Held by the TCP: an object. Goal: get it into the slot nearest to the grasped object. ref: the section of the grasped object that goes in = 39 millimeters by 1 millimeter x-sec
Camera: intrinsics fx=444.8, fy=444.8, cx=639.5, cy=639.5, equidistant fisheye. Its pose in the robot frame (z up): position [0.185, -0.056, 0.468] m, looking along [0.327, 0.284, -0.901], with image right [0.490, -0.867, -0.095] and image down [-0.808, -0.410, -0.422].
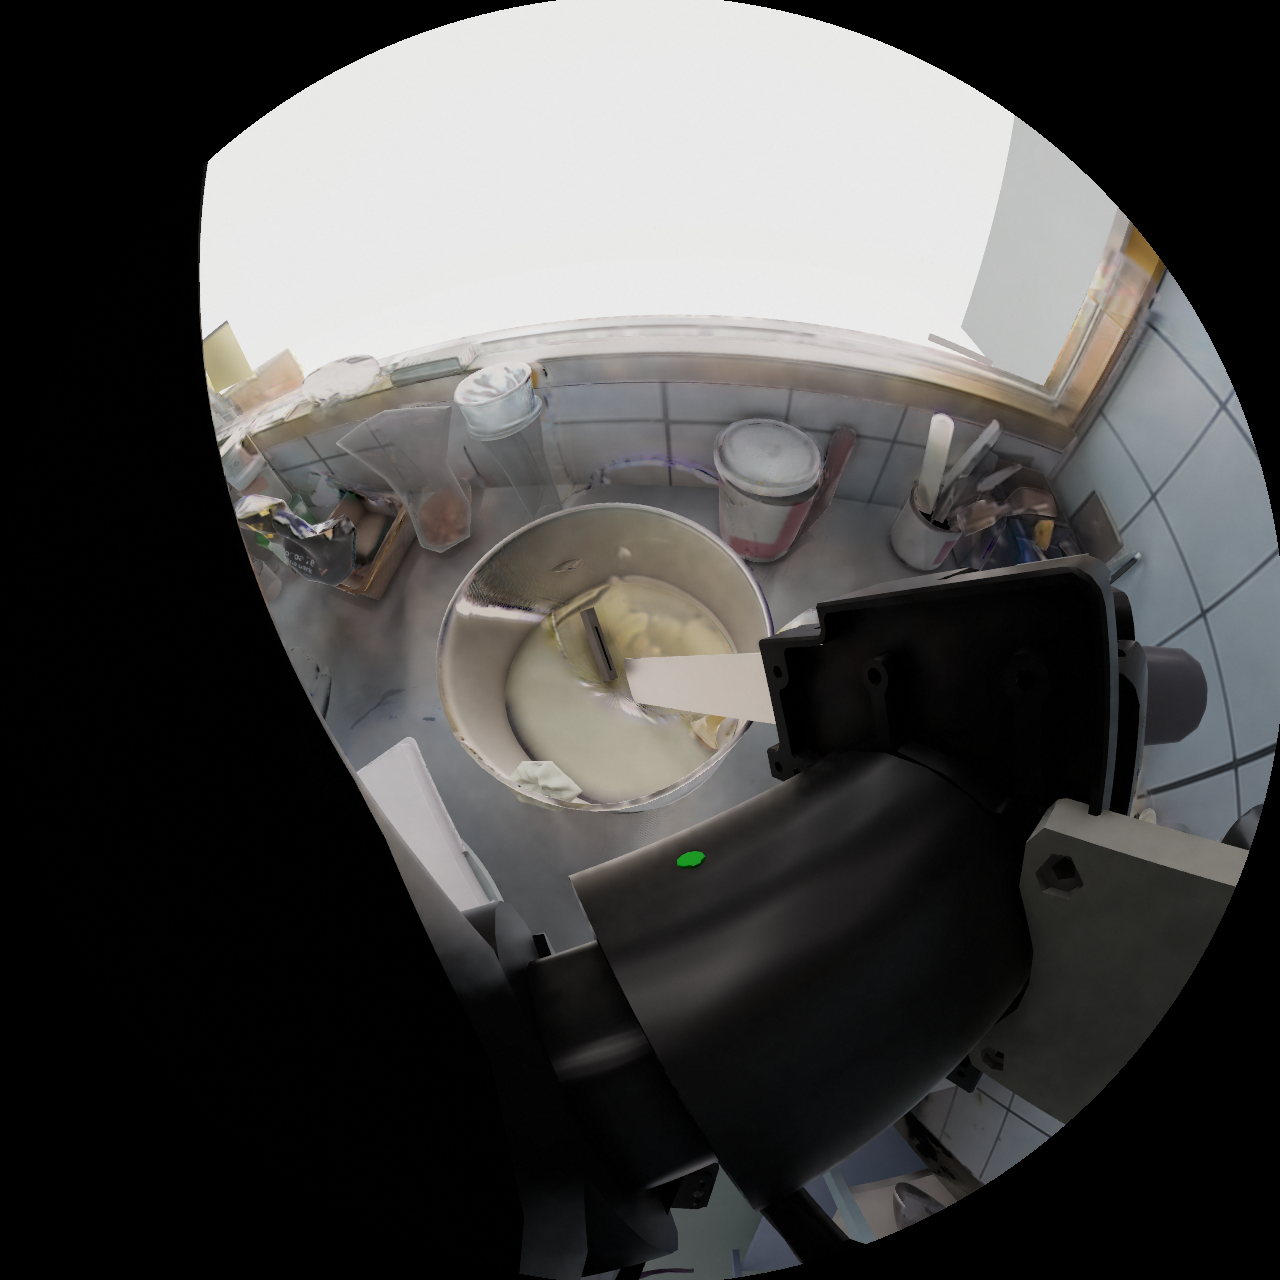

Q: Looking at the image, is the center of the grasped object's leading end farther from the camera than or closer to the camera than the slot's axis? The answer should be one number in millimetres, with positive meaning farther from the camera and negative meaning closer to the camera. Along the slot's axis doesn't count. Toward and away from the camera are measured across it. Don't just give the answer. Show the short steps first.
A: Leading end at (628, 680), slot at (603, 648)
Gap along the axis ≈ 8.2 mm
Pushed straight in, it lands at (624, 680)
Its miss has a component of 17.1 px farther from the camera
Scale that way ≈ 1.06 px/mm
Offset = 17.1 / 1.06 = 16.1 mm
Final answer: +16.1
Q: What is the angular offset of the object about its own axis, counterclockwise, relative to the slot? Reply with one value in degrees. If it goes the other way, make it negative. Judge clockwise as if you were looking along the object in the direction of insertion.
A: -3
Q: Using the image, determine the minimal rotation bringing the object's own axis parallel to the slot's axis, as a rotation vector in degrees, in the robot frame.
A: [-1, 2, 1]
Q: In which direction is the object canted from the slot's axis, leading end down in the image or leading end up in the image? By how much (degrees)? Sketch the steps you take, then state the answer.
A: Leading end at (628, 680)
50 mm back along its center line: (655, 682)
If it were straight, that would be at (655, 679)
The difference has a component of 2.9 px down in the image
At about 1.32 px/mm, that's 2.9 / 1.32 = 2.2 mm
Its back end leans asin(2.2 / 50) = 3° that way, so its leading end points up in the image
Final answer: Up, 3°
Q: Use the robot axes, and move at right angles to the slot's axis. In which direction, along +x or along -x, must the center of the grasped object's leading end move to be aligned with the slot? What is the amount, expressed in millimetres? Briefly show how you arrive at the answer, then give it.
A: Move down in the image ≈ -29.5 mm, along [-0.76, -0.52, -0.39]
Move farther from the camera ≈ -16.1 mm, along [0.65, -0.61, -0.46]
x: -29.5 × -0.76 + -16.1 × 0.65 = 12.0 mm
Final answer: +x, 12.0 mm
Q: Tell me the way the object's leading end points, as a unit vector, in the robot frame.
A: [0.04, 0.61, -0.79]
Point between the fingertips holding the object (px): (1072, 697)
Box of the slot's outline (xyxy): [594, 626, 612, 670]
